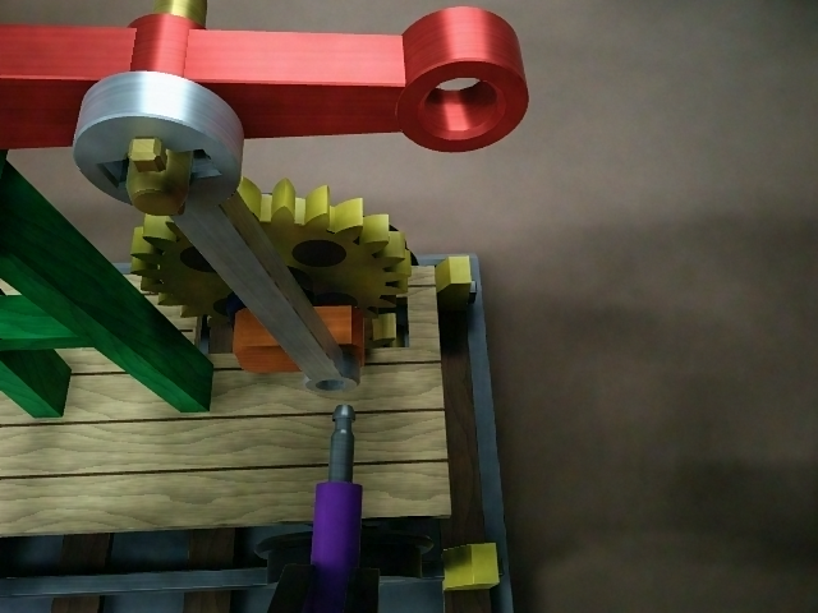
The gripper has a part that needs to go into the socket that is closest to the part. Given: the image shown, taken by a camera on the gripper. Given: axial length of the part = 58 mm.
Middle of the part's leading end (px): (344, 406)
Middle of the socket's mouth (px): (331, 385)
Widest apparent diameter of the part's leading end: 20 px
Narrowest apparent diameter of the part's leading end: 5 px
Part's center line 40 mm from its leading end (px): (334, 574)
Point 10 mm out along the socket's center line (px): (331, 422)
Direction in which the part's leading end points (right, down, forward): [0.02, -0.92, 0.40]
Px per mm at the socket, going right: 3.9
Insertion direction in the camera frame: [-0.04, -0.90, 0.43]
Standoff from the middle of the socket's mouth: 6.4 mm
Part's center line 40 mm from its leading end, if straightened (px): (345, 574)
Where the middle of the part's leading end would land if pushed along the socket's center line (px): (344, 382)

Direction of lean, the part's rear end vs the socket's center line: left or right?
Left

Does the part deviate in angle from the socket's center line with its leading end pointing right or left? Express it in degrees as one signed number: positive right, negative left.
4

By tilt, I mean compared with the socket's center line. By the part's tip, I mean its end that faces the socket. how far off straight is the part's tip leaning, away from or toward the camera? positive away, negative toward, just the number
-2°

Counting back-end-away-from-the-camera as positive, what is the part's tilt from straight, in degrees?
2 degrees

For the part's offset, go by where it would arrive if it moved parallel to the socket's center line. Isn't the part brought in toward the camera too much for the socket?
Yes

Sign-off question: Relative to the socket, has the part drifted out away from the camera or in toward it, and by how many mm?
In toward the camera, 1.7 mm
